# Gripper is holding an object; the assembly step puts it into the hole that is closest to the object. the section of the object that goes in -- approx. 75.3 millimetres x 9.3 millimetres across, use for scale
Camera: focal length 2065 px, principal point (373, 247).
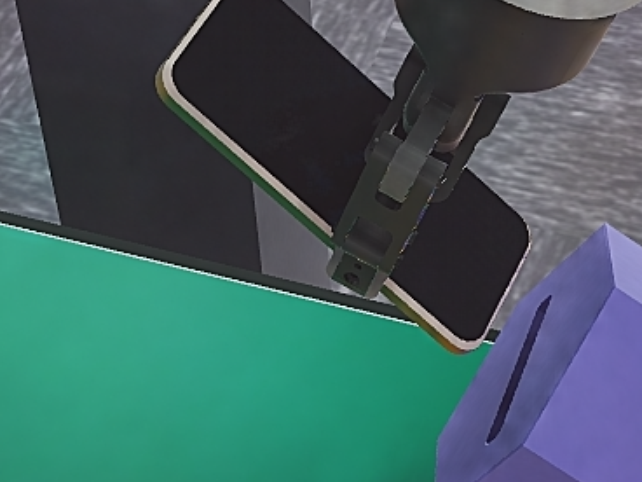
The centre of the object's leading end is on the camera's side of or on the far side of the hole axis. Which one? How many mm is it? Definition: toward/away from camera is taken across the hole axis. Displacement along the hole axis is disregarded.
Hard to tell from this view: probably between 1 mm to the far side and 13 mm to the far side. I'd look again from closer, or from another side.
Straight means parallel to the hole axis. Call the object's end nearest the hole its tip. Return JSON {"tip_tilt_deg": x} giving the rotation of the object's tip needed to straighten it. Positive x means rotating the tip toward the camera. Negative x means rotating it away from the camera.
{"tip_tilt_deg": 4}
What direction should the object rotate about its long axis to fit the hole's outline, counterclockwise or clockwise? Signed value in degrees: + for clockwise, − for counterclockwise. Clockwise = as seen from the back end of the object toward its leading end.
-2
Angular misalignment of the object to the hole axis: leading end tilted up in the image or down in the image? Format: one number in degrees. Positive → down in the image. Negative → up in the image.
+8
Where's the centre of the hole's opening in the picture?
(519, 367)
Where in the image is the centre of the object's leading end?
(503, 298)
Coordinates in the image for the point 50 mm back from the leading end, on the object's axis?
(411, 216)
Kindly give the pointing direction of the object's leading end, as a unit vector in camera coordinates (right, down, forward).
[0.73, 0.64, 0.22]
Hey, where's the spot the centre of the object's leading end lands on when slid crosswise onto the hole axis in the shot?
(477, 340)
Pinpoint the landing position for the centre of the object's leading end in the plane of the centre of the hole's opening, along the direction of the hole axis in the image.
(544, 325)
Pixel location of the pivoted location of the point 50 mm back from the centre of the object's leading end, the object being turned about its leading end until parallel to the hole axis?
(399, 230)
